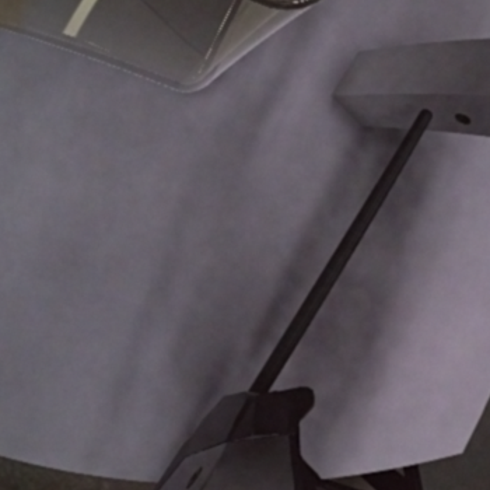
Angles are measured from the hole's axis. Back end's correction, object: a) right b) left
a
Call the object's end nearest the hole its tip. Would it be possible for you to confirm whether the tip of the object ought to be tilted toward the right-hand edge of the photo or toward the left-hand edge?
It ought to be tilted toward the left-hand edge.
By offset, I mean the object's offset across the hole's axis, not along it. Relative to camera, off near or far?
Near
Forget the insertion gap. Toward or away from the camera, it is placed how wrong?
Too much toward the camera
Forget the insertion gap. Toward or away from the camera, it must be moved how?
Away from the camera
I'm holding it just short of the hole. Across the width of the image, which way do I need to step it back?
To the right.
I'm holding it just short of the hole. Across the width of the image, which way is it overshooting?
To the left.
